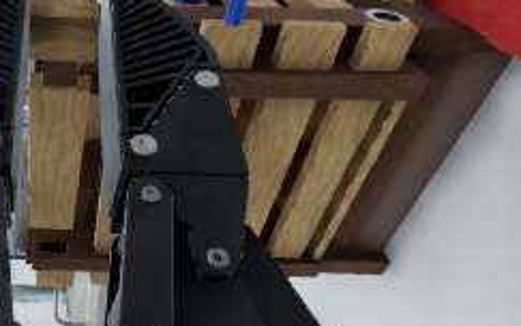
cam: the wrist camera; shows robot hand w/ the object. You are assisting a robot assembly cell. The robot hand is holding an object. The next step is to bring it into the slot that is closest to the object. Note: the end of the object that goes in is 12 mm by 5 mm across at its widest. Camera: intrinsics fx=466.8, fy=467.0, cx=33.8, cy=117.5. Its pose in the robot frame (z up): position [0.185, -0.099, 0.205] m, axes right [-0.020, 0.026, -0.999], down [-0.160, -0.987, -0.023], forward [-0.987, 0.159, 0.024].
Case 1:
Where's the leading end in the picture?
(50, 230)

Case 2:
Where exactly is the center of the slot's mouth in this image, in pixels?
(53, 247)

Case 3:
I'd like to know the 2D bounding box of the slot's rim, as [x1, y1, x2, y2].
[40, 242, 66, 251]

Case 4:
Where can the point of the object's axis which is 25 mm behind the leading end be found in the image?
(52, 206)

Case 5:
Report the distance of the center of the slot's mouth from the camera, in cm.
27.1 cm

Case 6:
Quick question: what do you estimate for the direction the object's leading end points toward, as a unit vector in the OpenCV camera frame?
[0.00, 0.66, 0.76]

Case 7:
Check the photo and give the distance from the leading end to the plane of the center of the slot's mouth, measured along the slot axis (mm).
16.5

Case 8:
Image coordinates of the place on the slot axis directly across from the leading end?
(54, 226)

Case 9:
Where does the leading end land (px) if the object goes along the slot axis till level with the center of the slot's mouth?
(49, 250)

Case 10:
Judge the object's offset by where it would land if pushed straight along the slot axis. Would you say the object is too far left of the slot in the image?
Yes

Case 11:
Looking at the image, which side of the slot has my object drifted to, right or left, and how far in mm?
Left, 2.1 mm

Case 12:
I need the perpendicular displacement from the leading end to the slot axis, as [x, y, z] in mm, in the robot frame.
[-1.8, 1.7, -2.2]

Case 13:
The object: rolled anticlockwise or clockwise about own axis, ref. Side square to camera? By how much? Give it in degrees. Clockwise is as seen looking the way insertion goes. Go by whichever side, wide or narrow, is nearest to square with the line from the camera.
Can't tell exactly from this view: probably between 10° clockwise and 19° anticlockwise. I'd look again from closer, or from another side.

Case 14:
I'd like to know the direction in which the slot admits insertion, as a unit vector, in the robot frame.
[-0.70, -0.72, 0.00]

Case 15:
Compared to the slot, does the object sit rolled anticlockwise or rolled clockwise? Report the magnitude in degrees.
Can't tell exactly from this view: probably between 21° clockwise and 8° anticlockwise. I'd look again from closer, or from another side.

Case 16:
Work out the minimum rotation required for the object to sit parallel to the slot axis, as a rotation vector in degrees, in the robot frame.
[0, 0, 14]

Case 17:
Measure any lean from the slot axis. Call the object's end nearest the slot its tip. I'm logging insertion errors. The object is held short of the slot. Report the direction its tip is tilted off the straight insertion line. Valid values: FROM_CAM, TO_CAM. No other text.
FROM_CAM

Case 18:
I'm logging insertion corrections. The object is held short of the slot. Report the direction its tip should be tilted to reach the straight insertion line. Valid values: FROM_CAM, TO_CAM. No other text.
TO_CAM

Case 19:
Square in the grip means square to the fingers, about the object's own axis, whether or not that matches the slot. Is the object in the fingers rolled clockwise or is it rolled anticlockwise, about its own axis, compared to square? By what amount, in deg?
Hard to tell from this view: somewhere between 5° clockwise and 25° anticlockwise. A closer look or another angle would help.

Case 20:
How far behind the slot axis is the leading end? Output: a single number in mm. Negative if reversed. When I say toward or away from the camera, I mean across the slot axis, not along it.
-2.6

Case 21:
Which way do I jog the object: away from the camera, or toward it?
away
